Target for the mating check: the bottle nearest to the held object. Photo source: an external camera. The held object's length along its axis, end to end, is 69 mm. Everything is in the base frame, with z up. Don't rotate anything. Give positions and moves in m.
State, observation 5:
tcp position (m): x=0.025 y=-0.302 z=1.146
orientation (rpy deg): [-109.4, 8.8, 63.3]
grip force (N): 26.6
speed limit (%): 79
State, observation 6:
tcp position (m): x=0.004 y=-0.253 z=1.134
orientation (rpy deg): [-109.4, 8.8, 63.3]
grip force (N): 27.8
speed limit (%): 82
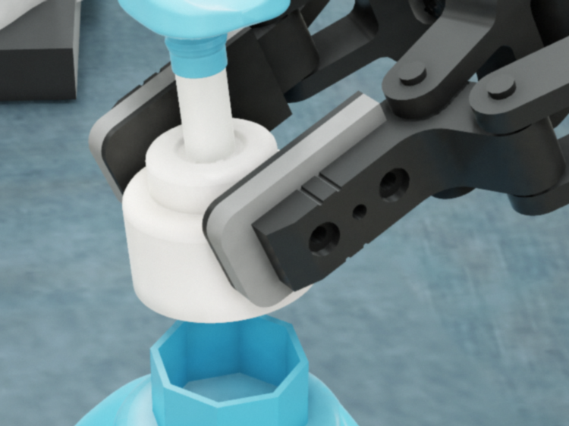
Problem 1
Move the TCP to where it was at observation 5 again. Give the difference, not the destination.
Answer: x=0.021 y=-0.049 z=0.012
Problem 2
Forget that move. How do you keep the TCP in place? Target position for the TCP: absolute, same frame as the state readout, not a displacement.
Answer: x=0.004 y=-0.253 z=1.134
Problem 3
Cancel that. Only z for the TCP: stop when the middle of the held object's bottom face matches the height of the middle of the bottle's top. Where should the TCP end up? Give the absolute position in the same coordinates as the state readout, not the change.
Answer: x=0.004 y=-0.253 z=1.121
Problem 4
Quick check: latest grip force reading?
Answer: 27.8 N
